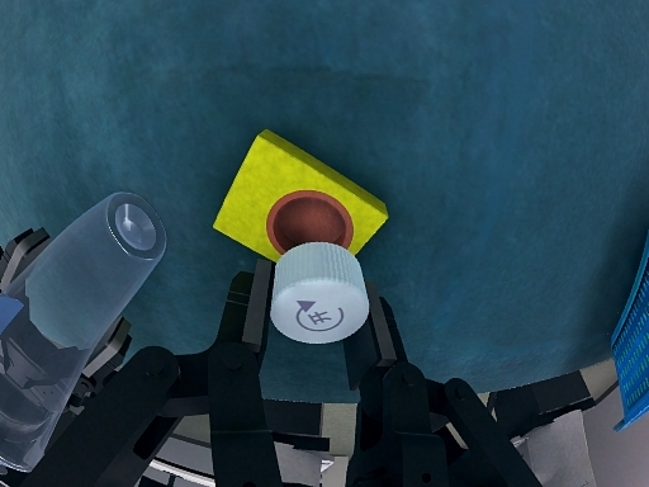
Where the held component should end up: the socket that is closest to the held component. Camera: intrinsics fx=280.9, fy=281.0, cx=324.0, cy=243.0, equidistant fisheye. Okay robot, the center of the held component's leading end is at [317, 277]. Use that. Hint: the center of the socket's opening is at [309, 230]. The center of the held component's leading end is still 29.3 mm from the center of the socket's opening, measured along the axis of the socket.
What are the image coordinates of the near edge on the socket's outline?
[314, 197]

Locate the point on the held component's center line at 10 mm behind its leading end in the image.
[318, 297]

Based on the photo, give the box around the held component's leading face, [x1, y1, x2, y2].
[273, 241, 361, 307]

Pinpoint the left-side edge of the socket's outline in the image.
[273, 224]

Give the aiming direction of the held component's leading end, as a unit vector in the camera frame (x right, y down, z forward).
[-0.06, -0.57, 0.82]

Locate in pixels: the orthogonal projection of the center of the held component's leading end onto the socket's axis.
[299, 273]

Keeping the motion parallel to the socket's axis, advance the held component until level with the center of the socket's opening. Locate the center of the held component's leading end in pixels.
[323, 234]

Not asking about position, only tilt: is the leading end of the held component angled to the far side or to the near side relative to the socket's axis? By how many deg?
0 degrees

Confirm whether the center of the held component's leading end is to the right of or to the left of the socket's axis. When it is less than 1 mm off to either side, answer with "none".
right

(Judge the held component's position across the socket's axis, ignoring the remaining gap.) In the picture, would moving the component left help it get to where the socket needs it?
Yes

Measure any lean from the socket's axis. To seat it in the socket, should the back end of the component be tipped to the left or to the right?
left

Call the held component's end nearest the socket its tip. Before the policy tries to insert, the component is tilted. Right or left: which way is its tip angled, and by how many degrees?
Left, 8 degrees
